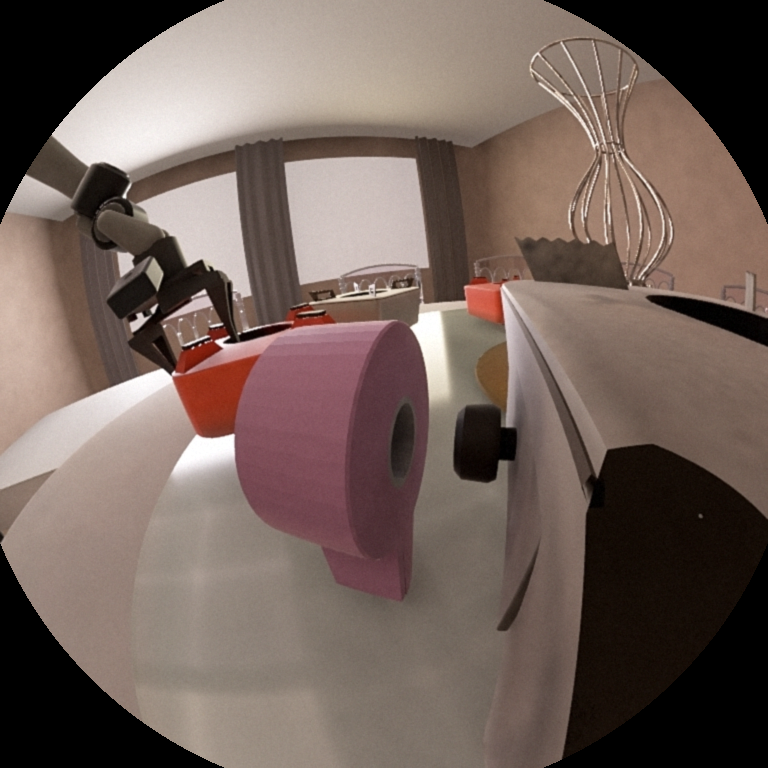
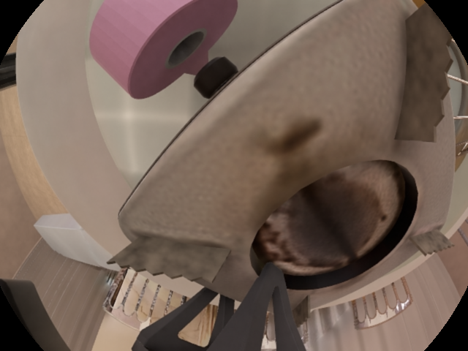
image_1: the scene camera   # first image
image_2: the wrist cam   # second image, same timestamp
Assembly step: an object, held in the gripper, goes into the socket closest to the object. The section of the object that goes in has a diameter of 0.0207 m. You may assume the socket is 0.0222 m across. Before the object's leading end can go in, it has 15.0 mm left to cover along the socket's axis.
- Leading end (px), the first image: [457, 441]
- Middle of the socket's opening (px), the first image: [404, 442]
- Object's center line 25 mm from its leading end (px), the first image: [550, 445]
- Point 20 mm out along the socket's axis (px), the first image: [475, 448]
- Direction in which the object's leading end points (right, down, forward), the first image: [-0.93, -0.02, 0.36]
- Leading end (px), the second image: [206, 68]
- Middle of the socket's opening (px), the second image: [186, 48]
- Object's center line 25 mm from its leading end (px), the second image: [244, 106]
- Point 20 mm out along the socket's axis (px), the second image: [215, 75]
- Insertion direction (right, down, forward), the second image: [-0.68, -0.65, -0.33]
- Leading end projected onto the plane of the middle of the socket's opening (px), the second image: [184, 48]
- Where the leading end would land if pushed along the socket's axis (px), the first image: [403, 437]
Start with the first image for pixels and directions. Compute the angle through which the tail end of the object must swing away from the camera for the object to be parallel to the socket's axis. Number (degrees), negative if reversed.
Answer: 0
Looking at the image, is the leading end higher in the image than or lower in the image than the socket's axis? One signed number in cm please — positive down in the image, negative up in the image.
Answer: -0.15
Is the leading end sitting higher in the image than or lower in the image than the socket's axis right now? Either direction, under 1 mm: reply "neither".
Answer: Higher
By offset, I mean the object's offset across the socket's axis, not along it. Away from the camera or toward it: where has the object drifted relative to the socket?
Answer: Toward it
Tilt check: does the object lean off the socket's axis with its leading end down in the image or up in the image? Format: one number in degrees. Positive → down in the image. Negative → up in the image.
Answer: +1
